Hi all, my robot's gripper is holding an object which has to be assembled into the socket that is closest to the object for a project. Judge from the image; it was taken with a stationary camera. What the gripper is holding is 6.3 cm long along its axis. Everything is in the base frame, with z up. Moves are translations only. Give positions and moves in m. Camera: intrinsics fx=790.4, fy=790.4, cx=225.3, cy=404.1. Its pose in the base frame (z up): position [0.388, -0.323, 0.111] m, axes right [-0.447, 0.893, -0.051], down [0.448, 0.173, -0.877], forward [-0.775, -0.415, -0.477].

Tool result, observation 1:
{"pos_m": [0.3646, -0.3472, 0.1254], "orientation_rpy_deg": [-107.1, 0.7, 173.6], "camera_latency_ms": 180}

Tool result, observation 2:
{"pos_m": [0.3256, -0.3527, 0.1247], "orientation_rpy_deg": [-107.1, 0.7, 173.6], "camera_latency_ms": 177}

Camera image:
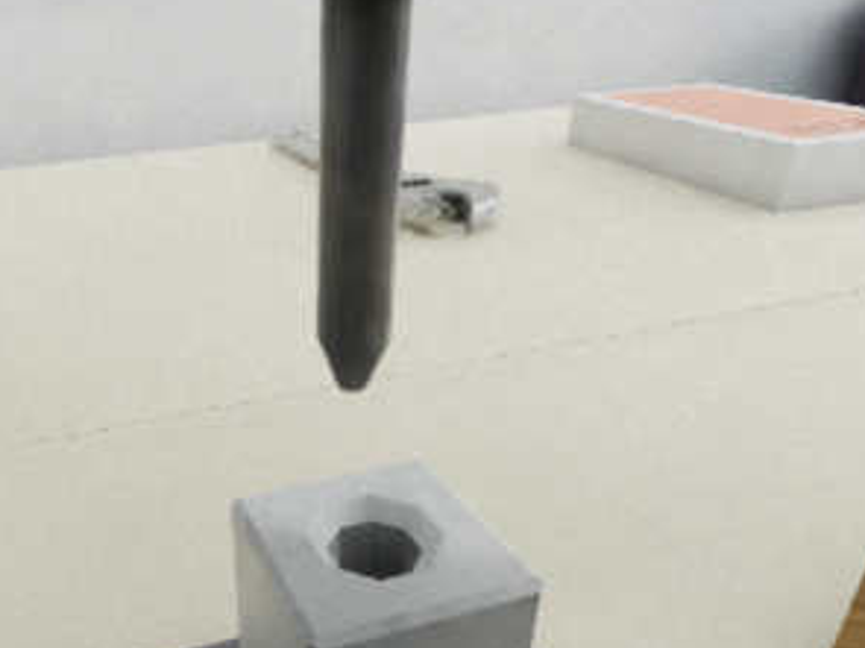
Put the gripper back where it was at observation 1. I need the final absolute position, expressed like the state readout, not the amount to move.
[0.3646, -0.3472, 0.1254]

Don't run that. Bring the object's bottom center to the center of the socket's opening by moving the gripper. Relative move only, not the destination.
[-0.0021, 0.0022, -0.0174]

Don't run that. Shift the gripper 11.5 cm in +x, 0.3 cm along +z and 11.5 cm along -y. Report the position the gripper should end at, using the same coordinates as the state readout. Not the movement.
[0.4406, -0.4677, 0.1277]

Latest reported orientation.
[-107.1, 0.7, 173.6]
